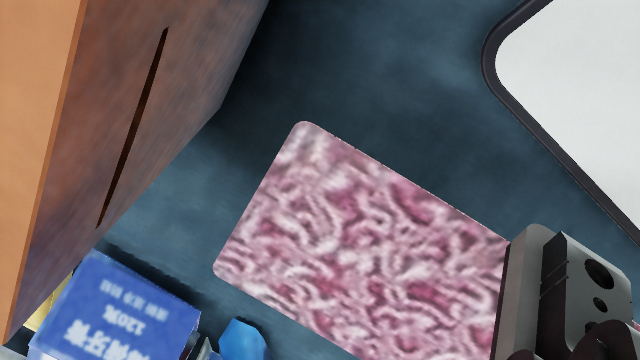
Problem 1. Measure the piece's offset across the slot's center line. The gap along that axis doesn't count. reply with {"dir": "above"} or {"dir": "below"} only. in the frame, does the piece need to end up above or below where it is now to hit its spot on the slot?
{"dir": "below"}
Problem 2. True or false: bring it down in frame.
True
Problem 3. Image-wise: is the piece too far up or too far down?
Too far up
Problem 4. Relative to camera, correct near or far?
Near
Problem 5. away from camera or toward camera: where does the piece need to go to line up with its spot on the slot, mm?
toward camera, 11.9 mm
